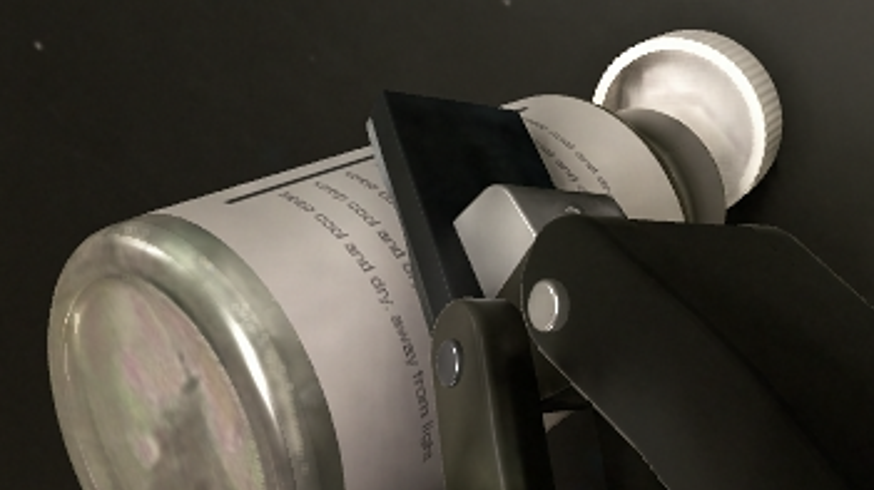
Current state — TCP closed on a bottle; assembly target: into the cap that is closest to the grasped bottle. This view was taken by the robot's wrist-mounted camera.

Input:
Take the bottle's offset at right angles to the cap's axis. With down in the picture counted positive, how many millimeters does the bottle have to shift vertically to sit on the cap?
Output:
-9.1 mm
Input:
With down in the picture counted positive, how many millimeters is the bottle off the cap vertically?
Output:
9.1 mm
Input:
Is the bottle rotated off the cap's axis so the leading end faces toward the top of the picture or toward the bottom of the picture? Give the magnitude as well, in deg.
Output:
Up, 1.2°
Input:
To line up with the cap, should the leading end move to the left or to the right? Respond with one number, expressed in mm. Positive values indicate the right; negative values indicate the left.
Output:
-0.9
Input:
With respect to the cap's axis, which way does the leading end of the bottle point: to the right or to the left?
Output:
Right
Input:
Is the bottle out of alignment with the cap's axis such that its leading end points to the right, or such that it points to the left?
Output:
Right
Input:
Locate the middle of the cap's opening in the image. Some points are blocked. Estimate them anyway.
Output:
(674, 130)
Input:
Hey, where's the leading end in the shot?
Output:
(648, 193)
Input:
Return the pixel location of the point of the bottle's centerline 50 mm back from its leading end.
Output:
(479, 278)
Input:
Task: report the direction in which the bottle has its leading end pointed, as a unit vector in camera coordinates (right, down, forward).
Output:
[0.56, -0.18, 0.81]
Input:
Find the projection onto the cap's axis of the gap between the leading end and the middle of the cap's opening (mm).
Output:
16.6 mm
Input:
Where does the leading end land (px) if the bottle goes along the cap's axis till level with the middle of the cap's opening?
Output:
(678, 172)
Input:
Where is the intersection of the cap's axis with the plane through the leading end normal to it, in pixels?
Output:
(644, 148)
